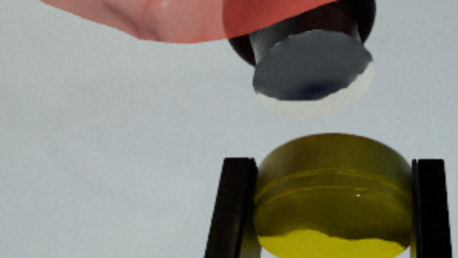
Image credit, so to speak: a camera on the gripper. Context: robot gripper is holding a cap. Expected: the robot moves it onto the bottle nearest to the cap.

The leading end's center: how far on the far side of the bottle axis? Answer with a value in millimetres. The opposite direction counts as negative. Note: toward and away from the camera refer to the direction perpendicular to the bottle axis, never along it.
0

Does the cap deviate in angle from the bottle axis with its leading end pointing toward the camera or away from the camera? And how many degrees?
0 degrees

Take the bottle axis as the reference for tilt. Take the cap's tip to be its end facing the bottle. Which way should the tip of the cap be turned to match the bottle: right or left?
Left

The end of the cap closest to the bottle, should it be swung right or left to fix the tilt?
It should be swung left.

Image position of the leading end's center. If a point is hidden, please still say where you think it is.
(336, 181)

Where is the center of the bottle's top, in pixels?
(314, 78)

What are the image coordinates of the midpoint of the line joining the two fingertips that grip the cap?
(335, 176)

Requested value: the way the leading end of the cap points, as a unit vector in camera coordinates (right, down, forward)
[0.01, -0.77, 0.64]

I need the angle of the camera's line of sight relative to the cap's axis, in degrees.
56 degrees

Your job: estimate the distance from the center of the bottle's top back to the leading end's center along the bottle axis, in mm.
37 mm

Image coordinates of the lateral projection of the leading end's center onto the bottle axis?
(337, 180)

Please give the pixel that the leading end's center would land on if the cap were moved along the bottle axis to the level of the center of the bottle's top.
(313, 79)

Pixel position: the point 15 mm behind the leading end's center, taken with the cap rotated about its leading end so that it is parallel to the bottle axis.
(347, 233)
